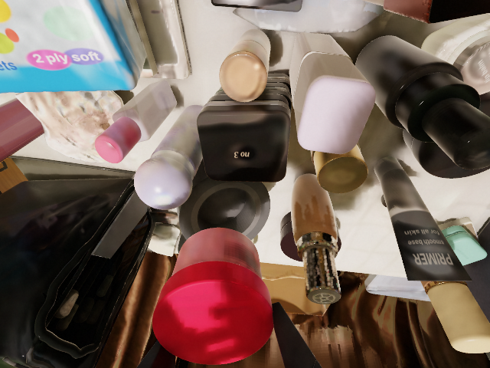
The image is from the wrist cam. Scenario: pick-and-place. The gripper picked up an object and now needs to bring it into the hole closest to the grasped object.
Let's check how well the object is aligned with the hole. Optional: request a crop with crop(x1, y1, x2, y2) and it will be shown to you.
crop(70, 138, 300, 368)
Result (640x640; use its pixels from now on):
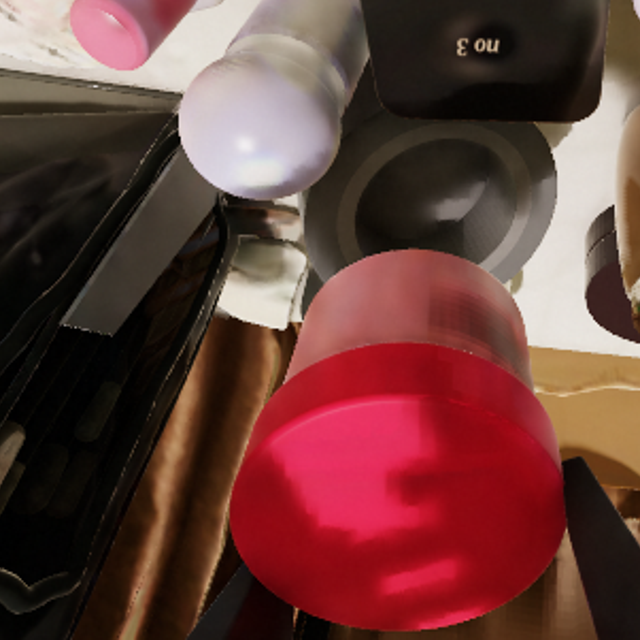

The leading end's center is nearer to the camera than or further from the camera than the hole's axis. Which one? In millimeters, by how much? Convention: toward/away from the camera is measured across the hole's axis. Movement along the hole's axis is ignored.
nearer, 16.6 mm

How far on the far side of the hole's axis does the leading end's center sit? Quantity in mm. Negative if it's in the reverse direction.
-16.6

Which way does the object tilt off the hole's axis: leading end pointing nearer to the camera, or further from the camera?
further
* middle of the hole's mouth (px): (439, 214)
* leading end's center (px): (415, 341)
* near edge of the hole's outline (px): (411, 146)
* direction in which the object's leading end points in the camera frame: [-0.05, -0.39, 0.92]
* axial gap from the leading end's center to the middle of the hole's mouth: 61.4 mm
